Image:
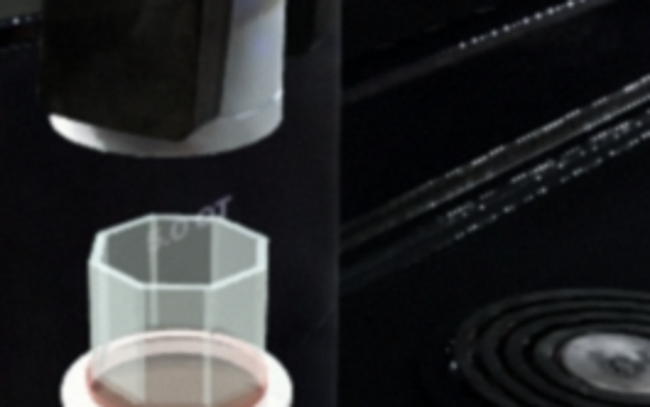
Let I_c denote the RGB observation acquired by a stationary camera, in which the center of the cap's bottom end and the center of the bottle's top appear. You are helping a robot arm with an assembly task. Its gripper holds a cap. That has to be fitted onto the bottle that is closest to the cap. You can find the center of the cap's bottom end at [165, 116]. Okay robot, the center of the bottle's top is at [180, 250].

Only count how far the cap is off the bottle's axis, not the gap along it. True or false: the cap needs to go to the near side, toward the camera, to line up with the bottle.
True

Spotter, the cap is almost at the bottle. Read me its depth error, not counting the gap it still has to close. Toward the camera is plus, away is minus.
-5 mm

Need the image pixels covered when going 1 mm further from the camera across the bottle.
3.1

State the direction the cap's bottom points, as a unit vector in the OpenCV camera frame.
[0.02, 0.90, 0.44]

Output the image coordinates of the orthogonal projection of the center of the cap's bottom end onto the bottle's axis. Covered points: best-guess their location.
[180, 128]

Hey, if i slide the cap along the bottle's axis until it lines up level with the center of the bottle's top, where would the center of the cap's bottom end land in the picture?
[165, 235]
